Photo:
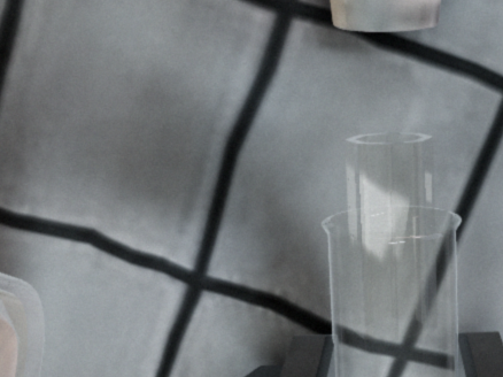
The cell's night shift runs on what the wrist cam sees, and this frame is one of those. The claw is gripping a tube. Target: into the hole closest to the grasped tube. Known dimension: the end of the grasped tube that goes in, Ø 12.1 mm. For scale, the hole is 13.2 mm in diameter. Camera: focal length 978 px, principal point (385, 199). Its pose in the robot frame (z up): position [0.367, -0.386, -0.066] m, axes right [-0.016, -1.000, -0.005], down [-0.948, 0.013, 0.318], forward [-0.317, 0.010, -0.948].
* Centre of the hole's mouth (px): (385, 25)
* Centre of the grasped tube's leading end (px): (389, 138)
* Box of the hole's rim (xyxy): [338, 19, 432, 31]
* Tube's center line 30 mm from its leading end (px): (395, 332)
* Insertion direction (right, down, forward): [-0.02, -0.95, -0.30]
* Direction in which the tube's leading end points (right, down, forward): [-0.03, -0.98, -0.20]
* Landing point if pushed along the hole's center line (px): (387, 23)
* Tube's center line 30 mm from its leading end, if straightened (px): (391, 324)
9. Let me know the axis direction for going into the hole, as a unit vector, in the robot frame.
[1.00, 0.00, -0.02]
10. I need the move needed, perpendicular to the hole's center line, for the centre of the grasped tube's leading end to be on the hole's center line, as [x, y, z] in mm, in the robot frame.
[0.0, 0.2, 2.2]
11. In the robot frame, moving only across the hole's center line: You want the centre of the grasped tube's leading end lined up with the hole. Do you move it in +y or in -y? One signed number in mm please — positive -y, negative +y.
0
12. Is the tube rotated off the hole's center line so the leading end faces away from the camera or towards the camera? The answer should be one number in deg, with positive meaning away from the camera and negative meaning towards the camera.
6
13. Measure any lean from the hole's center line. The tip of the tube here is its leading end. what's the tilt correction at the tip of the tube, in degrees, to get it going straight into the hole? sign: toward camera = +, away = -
+6°
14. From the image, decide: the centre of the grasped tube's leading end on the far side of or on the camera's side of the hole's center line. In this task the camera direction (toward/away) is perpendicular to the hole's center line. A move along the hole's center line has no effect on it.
Far side
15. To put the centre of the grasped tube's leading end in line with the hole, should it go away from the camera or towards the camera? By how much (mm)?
Towards, 2 mm
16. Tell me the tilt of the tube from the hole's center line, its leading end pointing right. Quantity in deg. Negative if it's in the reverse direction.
-1
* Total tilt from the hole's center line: 6°
